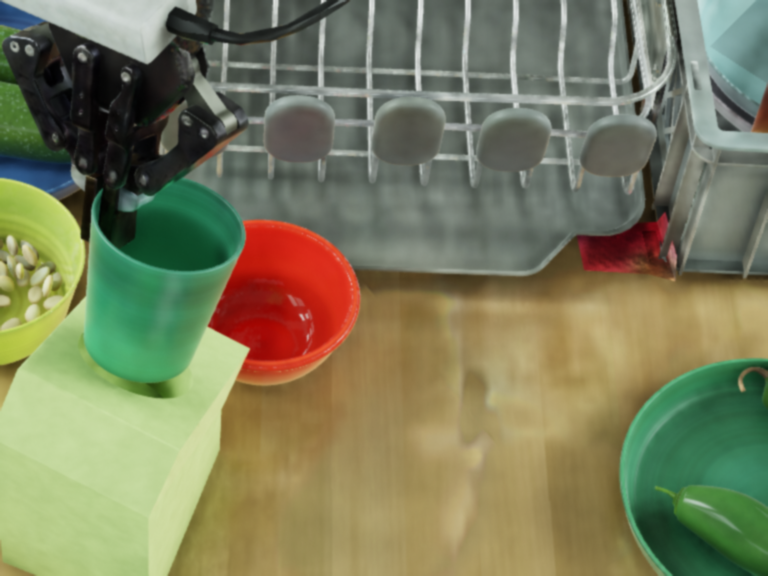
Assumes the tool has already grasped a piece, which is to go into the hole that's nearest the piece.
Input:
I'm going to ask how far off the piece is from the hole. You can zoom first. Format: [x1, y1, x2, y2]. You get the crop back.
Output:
[0, 100, 360, 460]
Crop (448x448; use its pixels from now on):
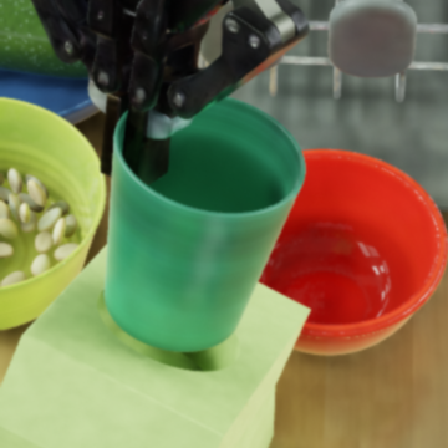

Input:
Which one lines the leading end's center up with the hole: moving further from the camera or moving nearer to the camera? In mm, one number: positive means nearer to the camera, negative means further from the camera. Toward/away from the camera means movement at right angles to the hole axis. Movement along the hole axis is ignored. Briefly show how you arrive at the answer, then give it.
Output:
Leading end at (171, 306), hole at (169, 325)
Gap along the axis ≈ 12.6 mm
Pushed straight in, it lands at (160, 331)
Its miss has a component of 9.0 px nearer to the camera
Scale that way ≈ 1.17 px/mm
Offset = 9.0 / 1.17 = 7.7 mm
Answer: -7.7

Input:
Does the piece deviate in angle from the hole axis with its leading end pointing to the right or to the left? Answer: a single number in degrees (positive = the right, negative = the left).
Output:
7

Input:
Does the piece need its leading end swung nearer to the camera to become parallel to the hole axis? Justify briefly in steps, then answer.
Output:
If it were straight, the piece would be seen about 62° from end-on
It's seen about 49° from end-on
Its tail end leans 62 - 49 = 13° nearer to the camera, so its leading end points further from the camera
Answer: Yes
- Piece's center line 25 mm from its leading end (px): (183, 261)
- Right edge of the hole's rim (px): (239, 355)
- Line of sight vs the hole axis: 61°
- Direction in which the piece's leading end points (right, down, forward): [-0.26, 0.75, 0.62]
